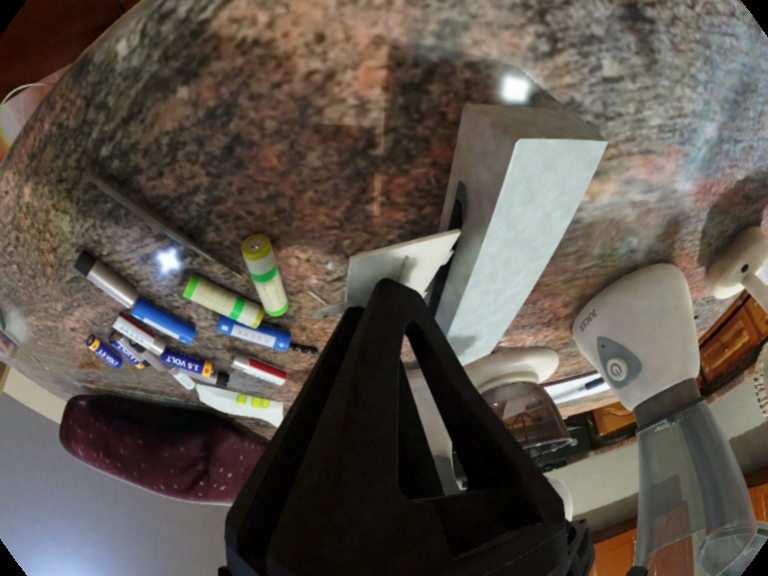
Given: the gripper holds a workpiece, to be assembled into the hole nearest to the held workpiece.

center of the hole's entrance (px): (442, 273)
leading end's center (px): (435, 277)
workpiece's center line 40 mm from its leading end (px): (324, 312)
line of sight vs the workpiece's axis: 63°
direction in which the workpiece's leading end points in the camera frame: [0.91, -0.28, 0.30]
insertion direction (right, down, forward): [0.92, -0.27, 0.28]
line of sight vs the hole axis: 63°
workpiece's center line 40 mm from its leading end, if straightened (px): (324, 311)
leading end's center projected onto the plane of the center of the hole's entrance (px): (439, 276)

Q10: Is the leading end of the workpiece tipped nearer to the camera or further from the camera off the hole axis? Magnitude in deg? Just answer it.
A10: further, 1°

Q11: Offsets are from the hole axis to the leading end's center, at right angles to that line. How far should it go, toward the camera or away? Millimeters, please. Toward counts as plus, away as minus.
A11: +3 mm

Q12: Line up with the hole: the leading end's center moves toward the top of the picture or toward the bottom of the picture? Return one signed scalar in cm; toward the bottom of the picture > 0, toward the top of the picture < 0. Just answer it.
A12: -0.1

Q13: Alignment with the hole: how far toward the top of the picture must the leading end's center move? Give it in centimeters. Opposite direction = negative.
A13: 0.1

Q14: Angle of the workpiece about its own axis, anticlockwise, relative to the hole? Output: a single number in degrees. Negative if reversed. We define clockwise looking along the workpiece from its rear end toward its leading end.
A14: -14

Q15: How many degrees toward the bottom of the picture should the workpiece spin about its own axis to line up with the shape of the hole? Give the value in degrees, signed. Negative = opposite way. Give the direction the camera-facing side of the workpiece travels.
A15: -14

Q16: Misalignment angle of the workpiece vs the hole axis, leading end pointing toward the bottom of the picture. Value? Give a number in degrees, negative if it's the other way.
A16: 0
